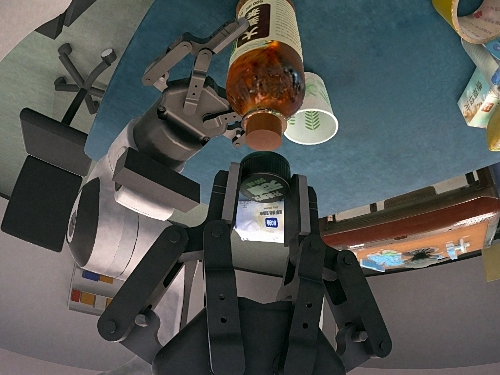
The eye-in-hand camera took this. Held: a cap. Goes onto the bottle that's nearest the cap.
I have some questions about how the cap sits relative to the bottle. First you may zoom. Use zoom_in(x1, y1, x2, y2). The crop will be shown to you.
zoom_in(210, 120, 340, 250)
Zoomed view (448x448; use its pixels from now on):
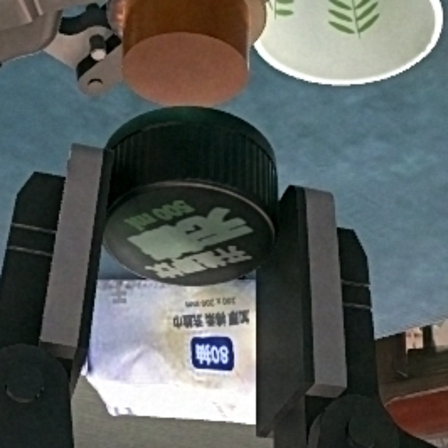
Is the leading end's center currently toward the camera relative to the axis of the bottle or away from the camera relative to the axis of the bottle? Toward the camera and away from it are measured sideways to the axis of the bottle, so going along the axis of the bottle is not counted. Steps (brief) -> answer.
Leading end at (189, 165), bottle at (184, 72)
Gap along the axis ≈ 24.5 mm
Pushed straight on, it lands at (195, 55)
Its miss has a component of 17.6 px toward the camera
Scale that way ≈ 3.1 px/mm
Offset = 17.6 / 3.1 = 5.7 mm
Answer: toward
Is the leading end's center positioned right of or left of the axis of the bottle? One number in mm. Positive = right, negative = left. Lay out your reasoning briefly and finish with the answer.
Leading end at (189, 165), bottle at (184, 72)
Gap along the axis ≈ 24.5 mm
Pushed straight on, it lands at (195, 55)
Its miss has a component of 10.2 px right
Scale that way ≈ 5.17 px/mm
Offset = 10.2 / 5.17 = 2.0 mm
Answer: 2.0
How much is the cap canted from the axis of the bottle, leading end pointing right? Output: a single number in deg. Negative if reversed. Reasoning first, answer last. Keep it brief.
Leading end at (189, 165)
10 mm back along its center line: (187, 210)
If it were straight, that would be at (186, 216)
The difference has a component of 0.7 px right
At about 5.87 px/mm, that's 0.7 / 5.87 = 0.1 mm
Its rear end leans asin(0.1 / 10) = 1° that way, so its leading end points left
Answer: -1
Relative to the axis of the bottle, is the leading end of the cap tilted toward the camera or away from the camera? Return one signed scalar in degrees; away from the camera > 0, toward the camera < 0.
10
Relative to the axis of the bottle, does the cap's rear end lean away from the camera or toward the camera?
toward
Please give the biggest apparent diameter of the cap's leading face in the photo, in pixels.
174
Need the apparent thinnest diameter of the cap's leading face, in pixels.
114
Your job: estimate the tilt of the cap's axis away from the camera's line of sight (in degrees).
49
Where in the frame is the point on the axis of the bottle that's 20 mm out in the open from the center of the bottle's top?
(178, 160)
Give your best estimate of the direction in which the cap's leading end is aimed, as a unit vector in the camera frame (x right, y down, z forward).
[0.07, -0.80, 0.59]
